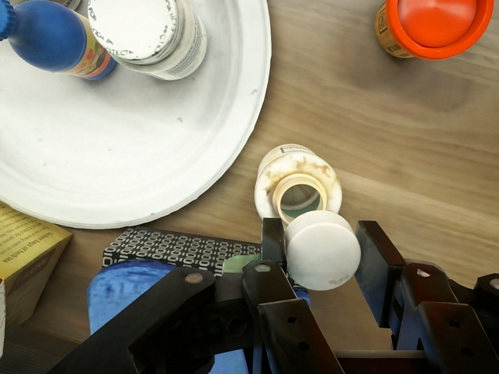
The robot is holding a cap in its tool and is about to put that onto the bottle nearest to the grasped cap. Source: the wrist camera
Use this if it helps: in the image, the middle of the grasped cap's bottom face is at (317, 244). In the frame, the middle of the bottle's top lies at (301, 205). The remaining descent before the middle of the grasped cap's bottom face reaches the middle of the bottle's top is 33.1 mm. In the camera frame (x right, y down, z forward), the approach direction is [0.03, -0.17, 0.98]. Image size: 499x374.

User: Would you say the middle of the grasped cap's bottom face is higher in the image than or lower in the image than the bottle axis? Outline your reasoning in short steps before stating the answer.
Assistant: Leading end at (317, 244), bottle at (301, 205)
Gap along the axis ≈ 33.1 mm
Pushed straight on, it lands at (309, 222)
Its miss has a component of 16.9 px toward the bottom of the picture
Scale that way ≈ 2.21 px/mm
Offset = 16.9 / 2.21 = 7.6 mm
Answer: lower

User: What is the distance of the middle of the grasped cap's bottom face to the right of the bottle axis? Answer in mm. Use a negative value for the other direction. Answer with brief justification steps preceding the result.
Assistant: Leading end at (317, 244), bottle at (301, 205)
Gap along the axis ≈ 33.1 mm
Pushed straight on, it lands at (309, 222)
Its miss has a component of 7.9 px right
Scale that way ≈ 2.28 px/mm
Offset = 7.9 / 2.28 = 3.5 mm
Answer: +3.5

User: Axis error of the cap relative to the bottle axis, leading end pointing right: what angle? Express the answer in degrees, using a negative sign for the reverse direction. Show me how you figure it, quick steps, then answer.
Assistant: Leading end at (317, 244)
10 mm back along its center line: (322, 256)
If it were straight, that would be at (320, 252)
The difference has a component of 1.6 px right
At about 2.88 px/mm, that's 1.6 / 2.88 = 0.6 mm
Its rear end leans asin(0.6 / 10) = 3° that way, so its leading end points left
Answer: -3

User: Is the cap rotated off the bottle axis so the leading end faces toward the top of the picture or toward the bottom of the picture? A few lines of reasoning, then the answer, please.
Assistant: Leading end at (317, 244)
10 mm back along its center line: (322, 256)
If it were straight, that would be at (320, 252)
The difference has a component of 4.3 px toward the bottom of the picture
At about 2.75 px/mm, that's 4.3 / 2.75 = 1.6 mm
Its rear end leans asin(1.6 / 10) = 9° that way, so its leading end points toward the top of the picture
Answer: up

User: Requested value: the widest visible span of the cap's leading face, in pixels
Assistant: 74 px

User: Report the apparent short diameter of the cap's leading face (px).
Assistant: 66 px
